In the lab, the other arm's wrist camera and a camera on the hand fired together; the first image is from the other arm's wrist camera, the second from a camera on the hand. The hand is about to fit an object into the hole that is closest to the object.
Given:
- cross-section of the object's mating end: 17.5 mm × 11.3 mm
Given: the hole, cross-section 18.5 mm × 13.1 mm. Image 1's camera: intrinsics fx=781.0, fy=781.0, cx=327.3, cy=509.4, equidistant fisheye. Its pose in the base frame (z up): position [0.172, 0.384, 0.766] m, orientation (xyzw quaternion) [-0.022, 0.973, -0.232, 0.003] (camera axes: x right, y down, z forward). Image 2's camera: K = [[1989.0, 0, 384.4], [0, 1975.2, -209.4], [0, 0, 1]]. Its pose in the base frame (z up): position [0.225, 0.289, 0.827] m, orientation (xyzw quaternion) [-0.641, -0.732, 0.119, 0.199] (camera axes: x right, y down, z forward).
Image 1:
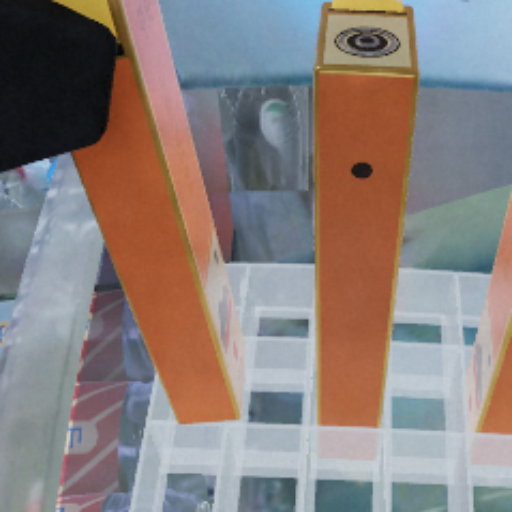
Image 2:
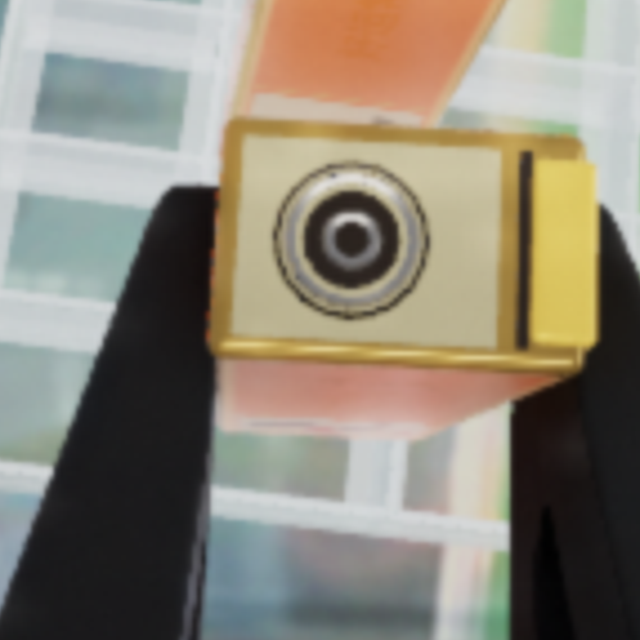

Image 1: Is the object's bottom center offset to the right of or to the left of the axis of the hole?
Right
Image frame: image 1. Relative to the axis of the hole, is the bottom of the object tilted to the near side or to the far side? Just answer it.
Near side
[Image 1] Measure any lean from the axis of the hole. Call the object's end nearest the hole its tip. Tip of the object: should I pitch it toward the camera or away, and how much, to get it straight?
Away, 5°
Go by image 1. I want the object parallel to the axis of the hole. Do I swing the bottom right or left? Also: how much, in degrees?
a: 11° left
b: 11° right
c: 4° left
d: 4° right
c
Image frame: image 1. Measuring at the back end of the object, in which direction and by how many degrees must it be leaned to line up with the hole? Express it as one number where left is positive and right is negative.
-4°
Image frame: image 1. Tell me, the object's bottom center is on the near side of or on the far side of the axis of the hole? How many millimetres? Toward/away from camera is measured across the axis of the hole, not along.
4 mm to the near side
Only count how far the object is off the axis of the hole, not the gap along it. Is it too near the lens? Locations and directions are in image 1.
Yes
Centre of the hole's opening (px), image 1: [194, 377]
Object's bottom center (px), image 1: [212, 384]
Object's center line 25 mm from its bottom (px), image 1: [179, 282]
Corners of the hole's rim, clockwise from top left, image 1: [166, 337], [235, 338], [223, 421], [150, 419]
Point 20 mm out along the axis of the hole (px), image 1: [177, 304]
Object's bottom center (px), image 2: [323, 367]
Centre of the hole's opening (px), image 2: [287, 413]
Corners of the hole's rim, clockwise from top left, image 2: [189, 322], [402, 349], [387, 507], [166, 481]
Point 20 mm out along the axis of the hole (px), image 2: [312, 375]
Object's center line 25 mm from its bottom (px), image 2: [339, 342]
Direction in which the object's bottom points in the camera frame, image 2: [-0.07, 0.35, 0.94]
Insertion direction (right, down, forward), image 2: [-0.14, 0.43, 0.89]
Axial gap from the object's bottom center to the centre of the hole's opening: 1 mm
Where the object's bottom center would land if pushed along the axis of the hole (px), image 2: [321, 370]
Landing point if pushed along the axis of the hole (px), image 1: [213, 389]
